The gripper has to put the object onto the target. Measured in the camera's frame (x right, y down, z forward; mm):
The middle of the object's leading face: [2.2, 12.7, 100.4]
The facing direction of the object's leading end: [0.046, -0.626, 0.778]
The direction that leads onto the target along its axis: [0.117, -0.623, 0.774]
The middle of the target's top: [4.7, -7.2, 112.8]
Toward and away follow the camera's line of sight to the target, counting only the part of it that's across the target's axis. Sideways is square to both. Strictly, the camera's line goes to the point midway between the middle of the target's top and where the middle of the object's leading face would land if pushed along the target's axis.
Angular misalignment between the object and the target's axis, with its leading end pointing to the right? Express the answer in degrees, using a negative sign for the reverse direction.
-4

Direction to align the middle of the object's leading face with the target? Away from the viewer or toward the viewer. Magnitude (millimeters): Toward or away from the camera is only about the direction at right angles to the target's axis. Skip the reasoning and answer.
7.6 mm toward

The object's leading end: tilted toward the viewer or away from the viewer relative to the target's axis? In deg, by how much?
0 degrees
